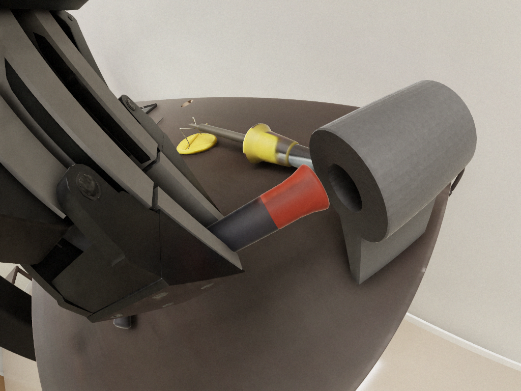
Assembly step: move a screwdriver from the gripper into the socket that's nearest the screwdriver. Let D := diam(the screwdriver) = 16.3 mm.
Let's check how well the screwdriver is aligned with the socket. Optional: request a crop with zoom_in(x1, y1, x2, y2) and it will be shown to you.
zoom_in(160, 70, 380, 290)
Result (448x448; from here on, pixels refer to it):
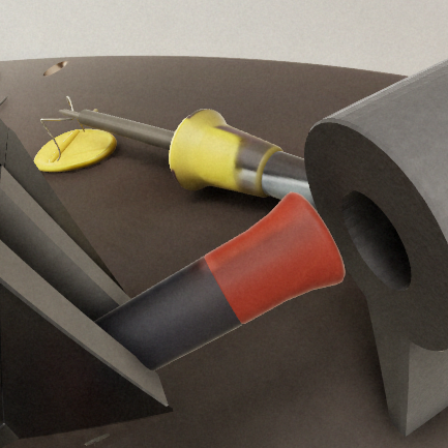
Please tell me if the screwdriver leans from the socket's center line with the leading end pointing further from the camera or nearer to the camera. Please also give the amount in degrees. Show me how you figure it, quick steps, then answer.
If it were straight, the screwdriver would be seen about 73° from end-on
It's seen about 78° from end-on
Its rear end leans 78 - 73 = 5° further from the camera, so its leading end points nearer to the camera
Answer: Nearer, 5°
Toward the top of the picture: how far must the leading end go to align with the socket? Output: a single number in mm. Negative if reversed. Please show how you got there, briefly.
Leading end at [319, 235], socket at [374, 241]
Gap along the axis ≈ 7.8 mm
Pushed straight in, it lands at [358, 211]
Its miss has a component of 34.0 px toward the top of the picture
Scale that way ≈ 6.16 px/mm
Offset = 34.0 / 6.16 = 5.5 mm
Answer: -5.5
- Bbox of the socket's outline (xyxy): [342, 190, 411, 290]
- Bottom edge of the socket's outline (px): [402, 291]
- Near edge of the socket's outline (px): [396, 231]
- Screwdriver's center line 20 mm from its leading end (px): [209, 298]
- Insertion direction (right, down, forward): [0.87, -0.49, 0.05]
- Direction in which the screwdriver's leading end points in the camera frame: [0.87, -0.49, -0.04]
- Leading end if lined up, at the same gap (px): [336, 265]
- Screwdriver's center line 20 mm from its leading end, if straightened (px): [209, 298]
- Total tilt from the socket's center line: 5°
